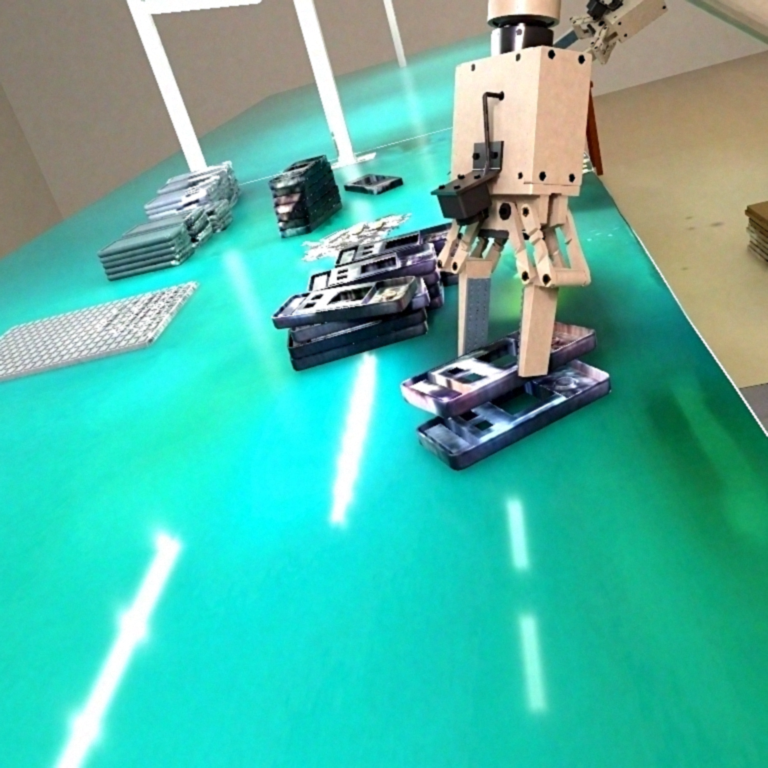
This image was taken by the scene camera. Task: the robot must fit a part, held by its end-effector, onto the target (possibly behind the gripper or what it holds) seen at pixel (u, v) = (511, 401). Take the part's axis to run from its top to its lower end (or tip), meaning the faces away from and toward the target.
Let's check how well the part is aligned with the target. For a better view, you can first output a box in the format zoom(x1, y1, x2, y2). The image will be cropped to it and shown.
zoom(340, 280, 680, 620)
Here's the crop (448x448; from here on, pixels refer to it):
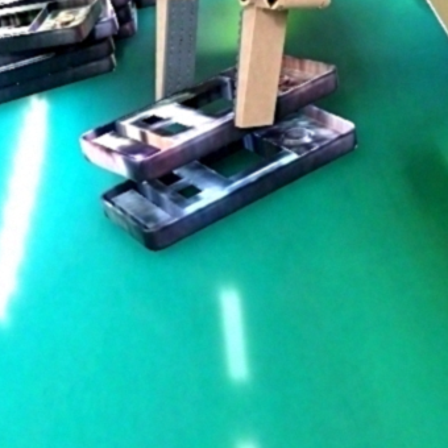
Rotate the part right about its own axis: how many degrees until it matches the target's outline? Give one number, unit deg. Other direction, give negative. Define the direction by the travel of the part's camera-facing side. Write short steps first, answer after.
Across its lower end, its midline runs from (110, 172) to (305, 79)
Matched to the target, that would run from (102, 168) to (315, 82)
So it's rolled about 7° right
=> -7
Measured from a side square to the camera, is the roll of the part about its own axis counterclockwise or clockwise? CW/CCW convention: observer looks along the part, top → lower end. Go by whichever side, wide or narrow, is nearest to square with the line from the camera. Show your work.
Across its lower end, its midline runs from (110, 172) to (305, 79)
Square to the camera, that would run from (88, 145) to (342, 100)
So it's rolled about 36° counterclockwise
=> counterclockwise
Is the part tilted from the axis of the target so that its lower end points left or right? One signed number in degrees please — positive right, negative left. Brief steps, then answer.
Lower end at (213, 123)
10 mm back along its center line: (209, 105)
If it were straight, that would be at (209, 106)
The difference has a component of 0.8 px right
At about 2.01 px/mm, that's 0.8 / 2.01 = 0.4 mm
Its top leans asin(0.4 / 10) = 2° that way, so its lower end points left
=> -2
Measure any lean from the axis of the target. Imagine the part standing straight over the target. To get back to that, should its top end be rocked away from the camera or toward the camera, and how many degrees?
Toward the camera, 4 degrees.
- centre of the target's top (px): (226, 160)
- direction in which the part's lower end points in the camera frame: [0.22, 0.91, 0.36]
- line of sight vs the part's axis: 68°
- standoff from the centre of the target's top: 23.4 mm
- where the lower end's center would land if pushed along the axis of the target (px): (222, 162)
